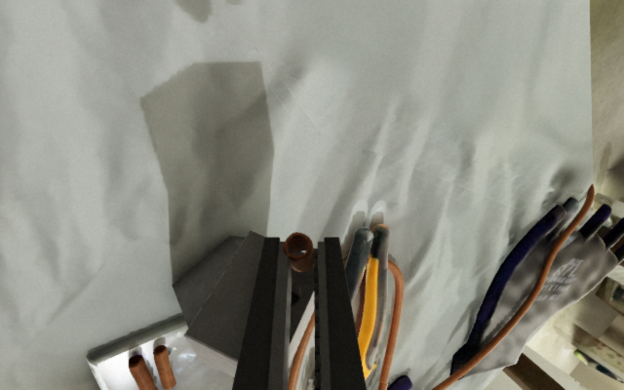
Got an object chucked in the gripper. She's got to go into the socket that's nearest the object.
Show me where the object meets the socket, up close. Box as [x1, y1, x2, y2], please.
[220, 180, 370, 330]
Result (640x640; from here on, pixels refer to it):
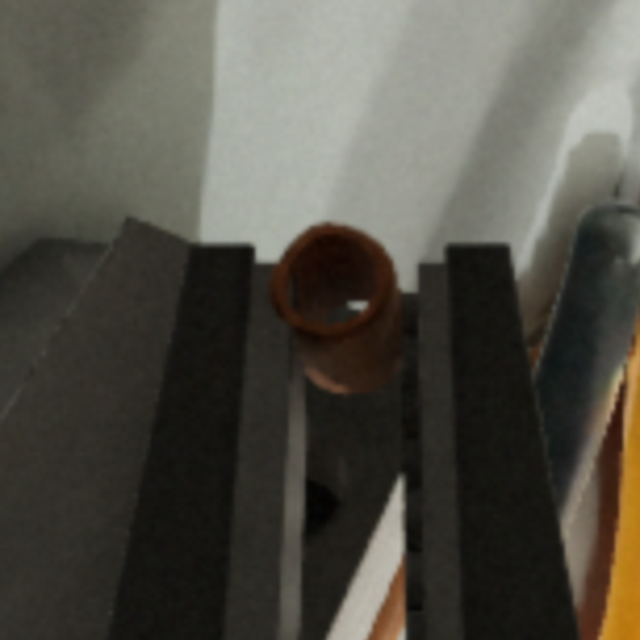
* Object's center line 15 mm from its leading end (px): [337, 289]
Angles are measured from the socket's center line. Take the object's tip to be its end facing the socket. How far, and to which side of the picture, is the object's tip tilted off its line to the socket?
8° to the right
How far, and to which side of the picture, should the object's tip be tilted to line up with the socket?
8° to the left
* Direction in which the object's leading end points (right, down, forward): [0.08, 0.41, 0.91]
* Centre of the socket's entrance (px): [283, 485]
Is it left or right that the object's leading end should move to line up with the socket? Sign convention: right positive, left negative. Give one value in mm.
-5.5
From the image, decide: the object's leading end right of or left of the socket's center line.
Right
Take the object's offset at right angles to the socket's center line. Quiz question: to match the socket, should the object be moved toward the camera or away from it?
Toward it
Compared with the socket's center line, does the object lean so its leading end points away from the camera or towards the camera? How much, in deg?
Away, 14°
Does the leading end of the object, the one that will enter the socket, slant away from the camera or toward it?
away
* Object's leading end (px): [358, 343]
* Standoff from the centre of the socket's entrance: 22.6 mm
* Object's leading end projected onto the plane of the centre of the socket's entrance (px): [347, 461]
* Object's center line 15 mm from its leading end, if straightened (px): [368, 243]
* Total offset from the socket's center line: 6.0 mm
